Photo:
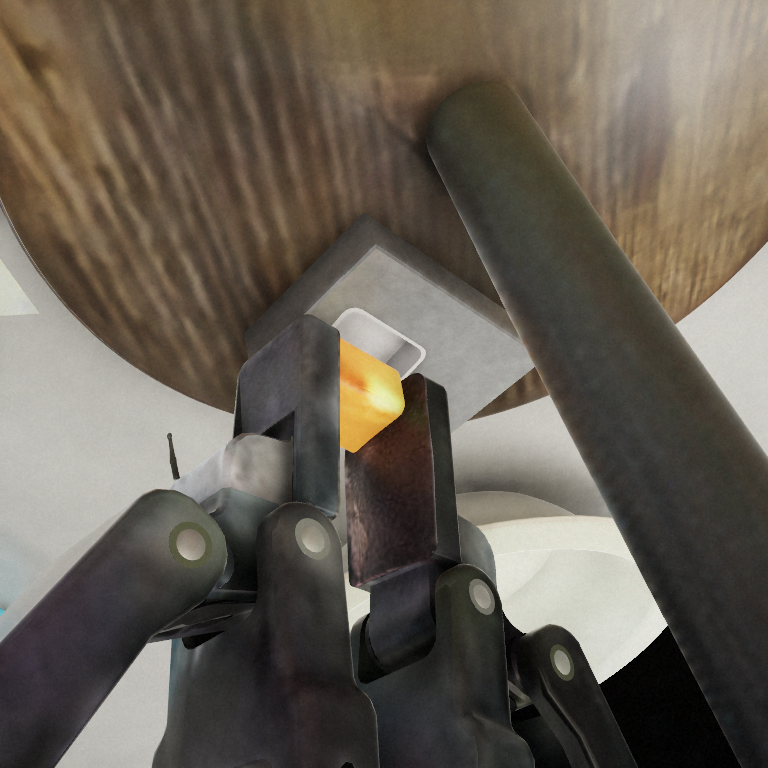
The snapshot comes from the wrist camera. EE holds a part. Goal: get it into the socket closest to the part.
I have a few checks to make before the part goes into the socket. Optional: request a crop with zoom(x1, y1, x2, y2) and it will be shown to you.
zoom(150, 160, 470, 480)
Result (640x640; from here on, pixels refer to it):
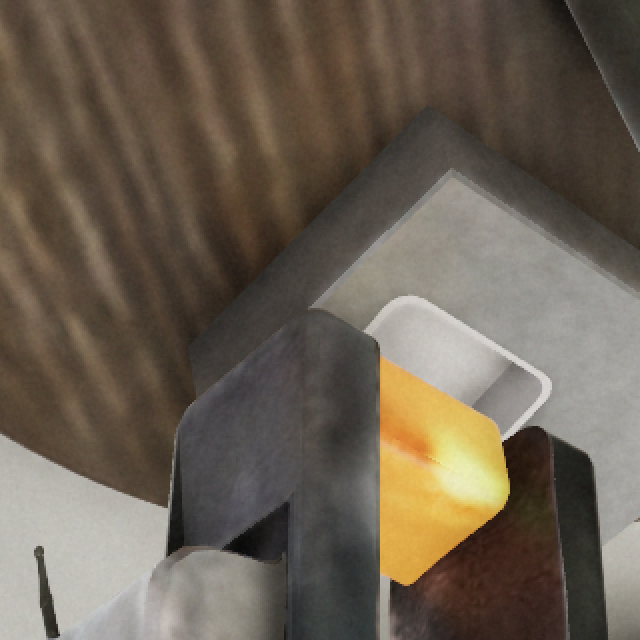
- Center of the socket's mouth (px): [432, 396]
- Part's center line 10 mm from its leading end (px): [395, 501]
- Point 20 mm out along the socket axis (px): [477, 538]
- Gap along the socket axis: 11.9 mm
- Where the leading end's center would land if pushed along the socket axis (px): [355, 337]
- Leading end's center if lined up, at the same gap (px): [458, 478]

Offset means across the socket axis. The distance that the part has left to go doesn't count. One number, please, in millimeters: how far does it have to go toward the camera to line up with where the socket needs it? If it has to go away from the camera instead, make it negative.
-11.5 mm

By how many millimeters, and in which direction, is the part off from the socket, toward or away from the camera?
11.5 mm toward the camera

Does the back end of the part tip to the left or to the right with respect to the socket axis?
Left

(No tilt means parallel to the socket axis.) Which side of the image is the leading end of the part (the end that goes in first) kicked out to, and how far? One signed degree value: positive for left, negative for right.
-3°

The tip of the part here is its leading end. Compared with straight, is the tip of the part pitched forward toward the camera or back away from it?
The tip is pitched forward toward the camera.
